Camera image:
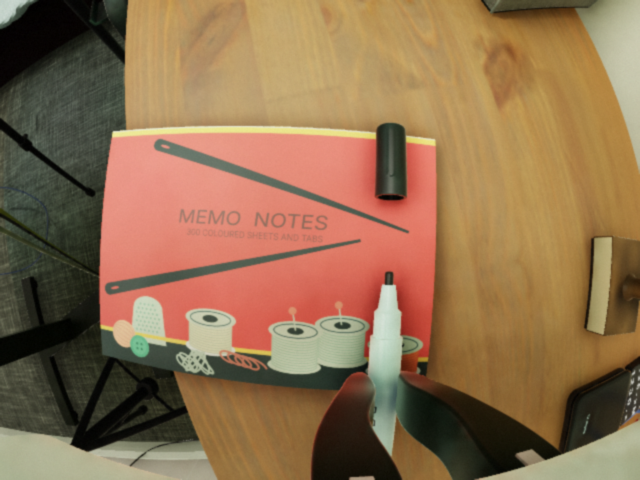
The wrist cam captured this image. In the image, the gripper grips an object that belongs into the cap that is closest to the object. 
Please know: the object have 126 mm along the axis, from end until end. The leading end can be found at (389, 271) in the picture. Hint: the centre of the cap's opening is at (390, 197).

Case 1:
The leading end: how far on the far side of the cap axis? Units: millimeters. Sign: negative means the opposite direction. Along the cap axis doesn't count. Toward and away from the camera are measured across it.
-2.3
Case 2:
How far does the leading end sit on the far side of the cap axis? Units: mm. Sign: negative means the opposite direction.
-2.3
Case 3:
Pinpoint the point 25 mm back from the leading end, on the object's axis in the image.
(386, 327)
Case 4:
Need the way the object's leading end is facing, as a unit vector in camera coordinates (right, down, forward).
[0.04, -1.00, 0.08]
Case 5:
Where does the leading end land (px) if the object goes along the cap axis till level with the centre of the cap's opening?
(391, 196)
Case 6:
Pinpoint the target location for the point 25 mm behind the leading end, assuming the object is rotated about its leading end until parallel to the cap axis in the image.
(385, 327)
